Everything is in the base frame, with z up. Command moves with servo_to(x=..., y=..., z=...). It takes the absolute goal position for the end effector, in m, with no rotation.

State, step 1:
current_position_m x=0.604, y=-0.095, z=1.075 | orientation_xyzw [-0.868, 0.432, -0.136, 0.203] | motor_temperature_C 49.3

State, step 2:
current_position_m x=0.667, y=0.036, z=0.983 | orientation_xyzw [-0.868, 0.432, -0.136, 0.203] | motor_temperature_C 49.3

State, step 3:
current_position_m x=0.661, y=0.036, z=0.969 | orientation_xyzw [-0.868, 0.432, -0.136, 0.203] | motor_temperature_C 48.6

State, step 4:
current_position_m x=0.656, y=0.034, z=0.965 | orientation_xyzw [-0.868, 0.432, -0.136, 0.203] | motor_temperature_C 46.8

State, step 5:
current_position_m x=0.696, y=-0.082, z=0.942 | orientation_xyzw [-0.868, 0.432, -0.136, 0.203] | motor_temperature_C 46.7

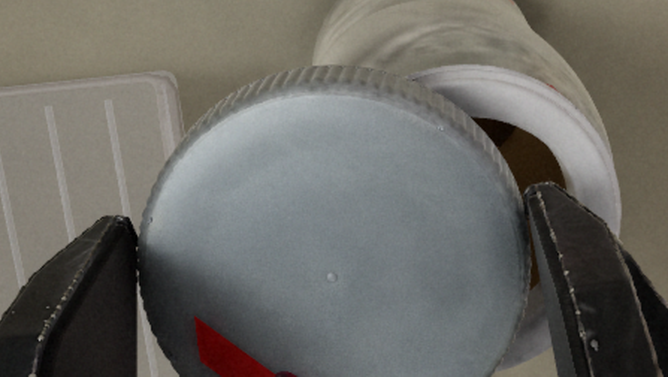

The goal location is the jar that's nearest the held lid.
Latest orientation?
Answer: [-0.868, 0.432, -0.136, 0.203]
